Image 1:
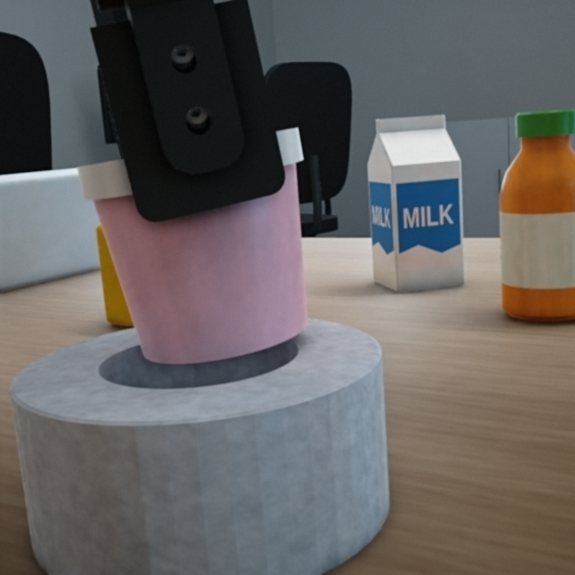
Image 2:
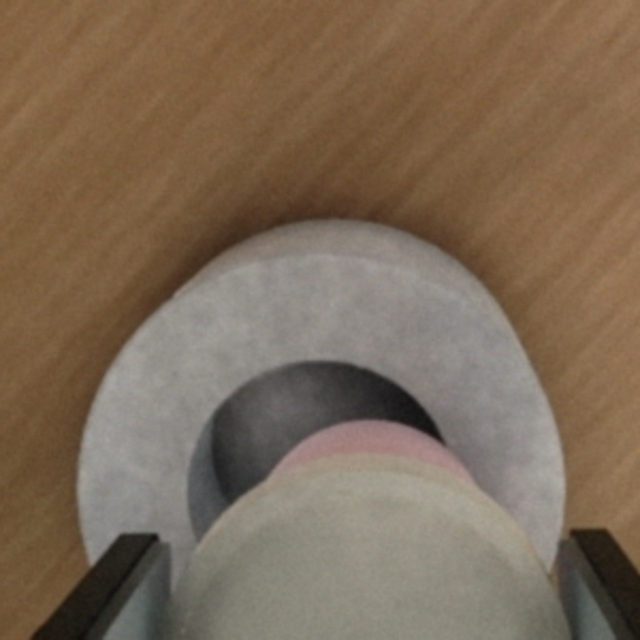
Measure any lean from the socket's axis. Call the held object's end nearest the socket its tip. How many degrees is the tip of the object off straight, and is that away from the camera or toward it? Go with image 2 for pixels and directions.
6°, away from the camera
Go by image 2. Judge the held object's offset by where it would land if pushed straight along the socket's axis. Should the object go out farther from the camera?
No
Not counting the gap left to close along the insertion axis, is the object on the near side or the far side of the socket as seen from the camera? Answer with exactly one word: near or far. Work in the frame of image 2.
far
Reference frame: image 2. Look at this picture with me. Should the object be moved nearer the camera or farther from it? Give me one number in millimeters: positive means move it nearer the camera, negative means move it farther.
+7.0 mm
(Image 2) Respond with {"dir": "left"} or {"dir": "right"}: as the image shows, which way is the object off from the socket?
{"dir": "right"}
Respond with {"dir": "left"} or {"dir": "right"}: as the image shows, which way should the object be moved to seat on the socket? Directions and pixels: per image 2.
{"dir": "left"}
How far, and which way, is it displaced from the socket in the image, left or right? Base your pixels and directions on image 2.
10.2 mm right
